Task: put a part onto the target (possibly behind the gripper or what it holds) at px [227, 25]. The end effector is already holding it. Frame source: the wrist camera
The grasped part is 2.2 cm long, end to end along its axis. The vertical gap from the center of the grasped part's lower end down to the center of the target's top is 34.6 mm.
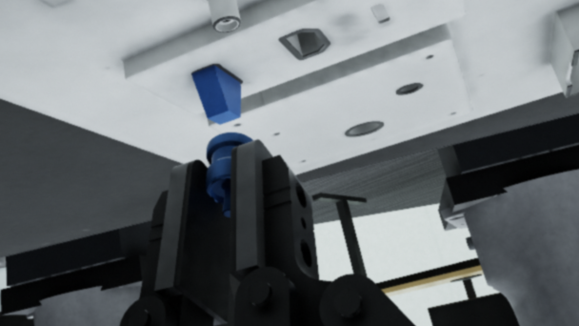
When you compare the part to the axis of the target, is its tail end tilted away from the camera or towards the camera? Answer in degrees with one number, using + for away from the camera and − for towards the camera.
-24
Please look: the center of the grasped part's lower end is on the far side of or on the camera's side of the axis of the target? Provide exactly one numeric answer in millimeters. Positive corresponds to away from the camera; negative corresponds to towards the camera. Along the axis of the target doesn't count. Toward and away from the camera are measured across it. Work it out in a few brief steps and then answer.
Leading end at [232, 148], target at [227, 25]
Gap along the axis ≈ 34.6 mm
Pushed straight on, it lands at [211, 41]
Its miss has a component of 12.9 px away from the camera
Scale that way ≈ 1.68 px/mm
Offset = 12.9 / 1.68 = 7.7 mm
Final answer: 7.7
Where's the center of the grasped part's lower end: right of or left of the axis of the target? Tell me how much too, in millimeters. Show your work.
Leading end at [232, 148], target at [227, 25]
Gap along the axis ≈ 34.6 mm
Pushed straight on, it lands at [211, 41]
Its miss has a component of 18.3 px left
Scale that way ≈ 3.36 px/mm
Offset = 18.3 / 3.36 = 5.4 mm
Final answer: 5.4 mm left
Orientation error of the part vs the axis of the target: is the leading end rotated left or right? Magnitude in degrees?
10° right
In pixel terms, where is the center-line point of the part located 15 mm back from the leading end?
[230, 191]
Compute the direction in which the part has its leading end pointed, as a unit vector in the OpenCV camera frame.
[0.01, -0.70, 0.71]
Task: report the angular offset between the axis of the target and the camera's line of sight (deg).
60
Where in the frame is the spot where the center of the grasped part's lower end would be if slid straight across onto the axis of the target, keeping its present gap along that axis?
[249, 135]
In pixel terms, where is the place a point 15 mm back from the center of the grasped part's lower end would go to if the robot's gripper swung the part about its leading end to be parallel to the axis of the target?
[242, 199]
